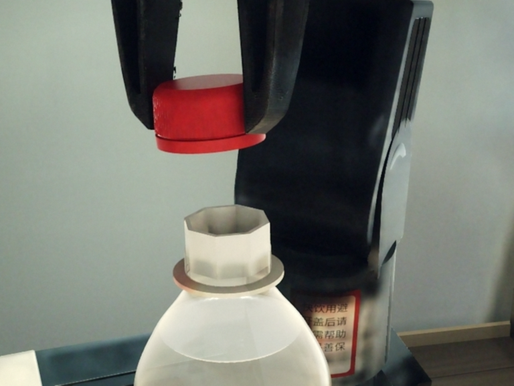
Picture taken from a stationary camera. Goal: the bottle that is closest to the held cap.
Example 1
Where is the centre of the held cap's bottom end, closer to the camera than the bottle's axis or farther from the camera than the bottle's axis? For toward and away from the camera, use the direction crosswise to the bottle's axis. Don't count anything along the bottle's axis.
Closer
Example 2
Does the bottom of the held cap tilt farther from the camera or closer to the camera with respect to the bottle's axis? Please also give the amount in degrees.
6° closer
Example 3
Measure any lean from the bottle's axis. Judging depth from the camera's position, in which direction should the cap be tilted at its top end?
Toward the camera's position
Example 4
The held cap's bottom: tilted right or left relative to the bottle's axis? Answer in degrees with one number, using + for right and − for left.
3
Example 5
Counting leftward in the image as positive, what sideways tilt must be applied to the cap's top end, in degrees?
-3°
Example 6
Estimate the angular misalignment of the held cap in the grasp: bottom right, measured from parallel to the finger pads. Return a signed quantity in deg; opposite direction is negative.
-1
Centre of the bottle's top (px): (226, 219)
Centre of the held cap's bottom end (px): (211, 141)
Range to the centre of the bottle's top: 29.0 cm
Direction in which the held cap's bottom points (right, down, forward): [0.08, 0.96, 0.26]
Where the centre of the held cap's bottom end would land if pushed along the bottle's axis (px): (214, 223)
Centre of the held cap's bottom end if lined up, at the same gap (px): (223, 138)
